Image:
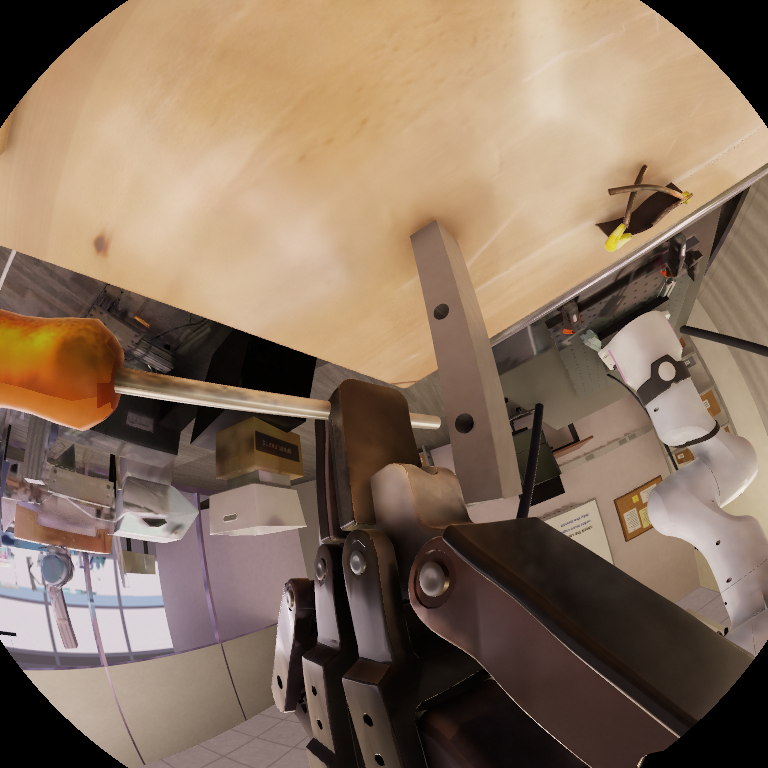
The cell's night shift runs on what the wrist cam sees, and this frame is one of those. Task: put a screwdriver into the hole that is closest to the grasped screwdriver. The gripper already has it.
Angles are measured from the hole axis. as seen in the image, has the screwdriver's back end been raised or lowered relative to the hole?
it's been lowered.
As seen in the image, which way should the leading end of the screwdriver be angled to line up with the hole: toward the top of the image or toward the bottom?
bottom
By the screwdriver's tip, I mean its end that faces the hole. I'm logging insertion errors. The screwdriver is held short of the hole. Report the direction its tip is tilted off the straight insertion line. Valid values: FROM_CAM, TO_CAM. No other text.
TO_CAM
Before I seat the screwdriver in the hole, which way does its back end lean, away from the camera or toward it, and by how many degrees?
Away from the camera, by 12 degrees.
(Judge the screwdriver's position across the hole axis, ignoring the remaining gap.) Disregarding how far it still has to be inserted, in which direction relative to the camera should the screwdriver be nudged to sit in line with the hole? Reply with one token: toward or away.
away
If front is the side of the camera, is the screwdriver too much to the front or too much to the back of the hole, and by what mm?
Too much to the front, 1.8 mm.
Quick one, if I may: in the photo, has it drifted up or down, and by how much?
Down, 2.0 mm
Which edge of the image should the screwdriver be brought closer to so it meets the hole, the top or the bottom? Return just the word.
top
